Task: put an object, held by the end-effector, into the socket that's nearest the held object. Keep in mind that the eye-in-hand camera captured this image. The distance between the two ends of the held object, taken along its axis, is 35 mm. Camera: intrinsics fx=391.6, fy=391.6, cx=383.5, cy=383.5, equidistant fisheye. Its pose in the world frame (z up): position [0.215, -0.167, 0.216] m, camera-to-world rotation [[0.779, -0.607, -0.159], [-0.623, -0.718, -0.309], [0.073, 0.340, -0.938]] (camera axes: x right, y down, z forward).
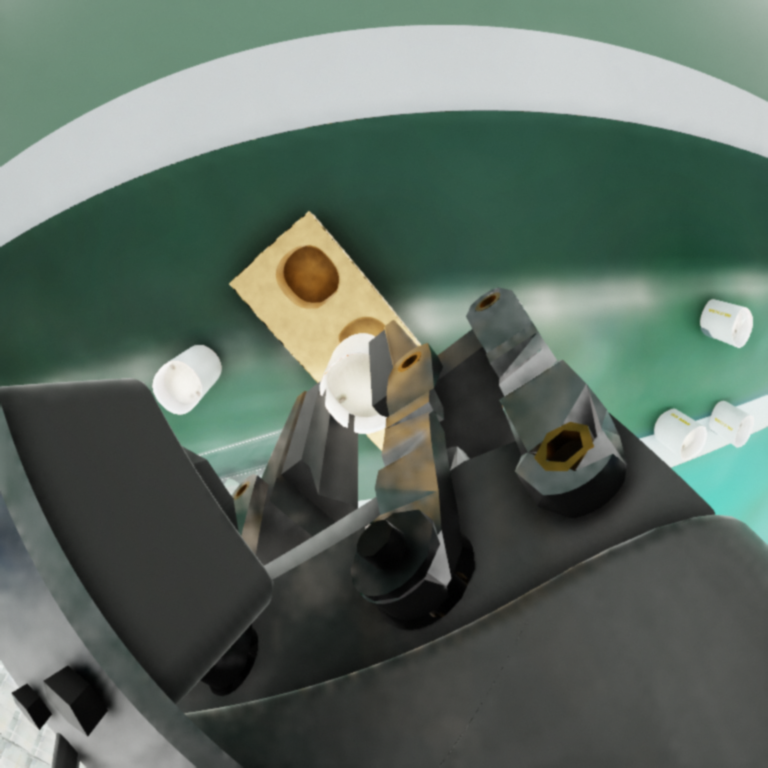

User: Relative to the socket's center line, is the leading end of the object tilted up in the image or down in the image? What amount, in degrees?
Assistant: Down, 1°
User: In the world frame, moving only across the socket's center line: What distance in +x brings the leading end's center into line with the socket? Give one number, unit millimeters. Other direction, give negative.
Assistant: 2
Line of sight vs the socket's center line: 15°
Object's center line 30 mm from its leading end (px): x=363, y=390
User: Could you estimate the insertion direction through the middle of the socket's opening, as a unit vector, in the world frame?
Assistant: [0.00, 0.00, -1.00]
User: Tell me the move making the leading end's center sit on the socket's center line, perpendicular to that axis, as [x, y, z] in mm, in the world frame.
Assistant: [2.0, -1.0, 0.0]
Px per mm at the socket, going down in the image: 1.9
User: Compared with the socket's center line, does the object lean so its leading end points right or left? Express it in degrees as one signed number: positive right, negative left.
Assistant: 3
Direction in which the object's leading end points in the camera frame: [-0.03, -0.32, 0.95]
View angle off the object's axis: 16°
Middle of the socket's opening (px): x=368, y=347
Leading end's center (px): x=365, y=367
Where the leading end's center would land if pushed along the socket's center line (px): x=363, y=348
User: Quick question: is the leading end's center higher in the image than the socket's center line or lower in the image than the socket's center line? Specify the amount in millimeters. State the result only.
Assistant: Lower, 1 mm
